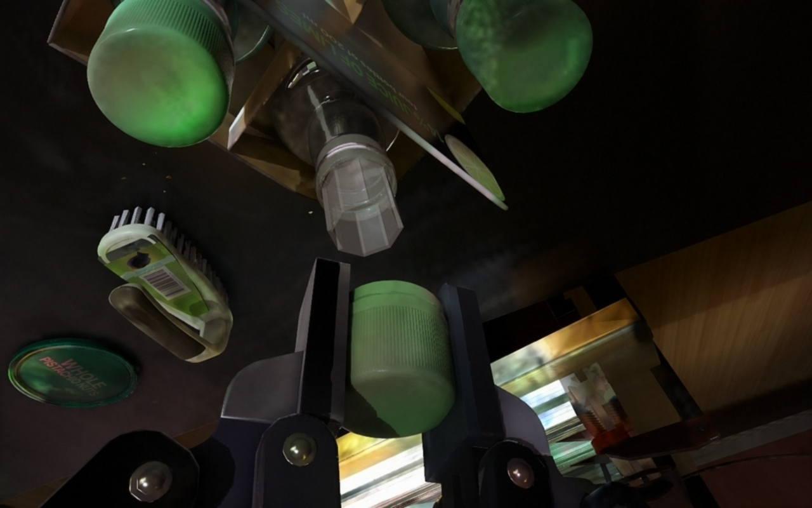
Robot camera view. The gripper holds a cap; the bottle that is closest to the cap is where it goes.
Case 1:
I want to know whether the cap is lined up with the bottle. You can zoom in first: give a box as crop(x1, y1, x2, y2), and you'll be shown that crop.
crop(240, 150, 560, 470)
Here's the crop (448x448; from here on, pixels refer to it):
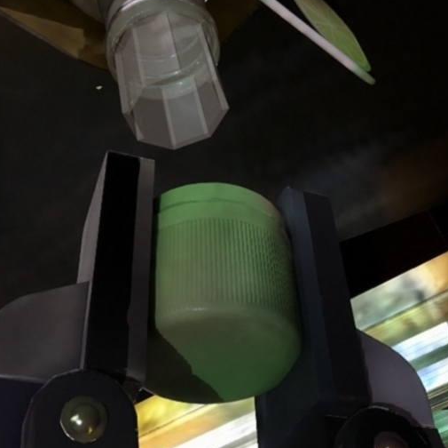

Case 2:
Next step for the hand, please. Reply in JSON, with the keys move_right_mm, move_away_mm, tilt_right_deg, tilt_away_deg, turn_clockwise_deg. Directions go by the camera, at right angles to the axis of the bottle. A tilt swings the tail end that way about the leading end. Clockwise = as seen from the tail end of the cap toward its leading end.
{"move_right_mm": -0.5, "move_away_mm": -0.2, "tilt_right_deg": 8, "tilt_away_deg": 3, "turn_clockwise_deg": 0}

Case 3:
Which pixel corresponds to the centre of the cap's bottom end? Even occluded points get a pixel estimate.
[207, 235]

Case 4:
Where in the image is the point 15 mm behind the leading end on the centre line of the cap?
[211, 315]

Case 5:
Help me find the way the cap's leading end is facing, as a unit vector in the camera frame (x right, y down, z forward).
[-0.06, -0.67, 0.74]

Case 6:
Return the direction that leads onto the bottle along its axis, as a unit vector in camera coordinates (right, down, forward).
[-0.20, -0.68, 0.70]

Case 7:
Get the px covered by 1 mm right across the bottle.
5.2

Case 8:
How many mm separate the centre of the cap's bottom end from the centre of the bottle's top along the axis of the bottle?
31.3 mm

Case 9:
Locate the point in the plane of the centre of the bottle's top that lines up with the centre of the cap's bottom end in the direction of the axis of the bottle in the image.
[179, 110]
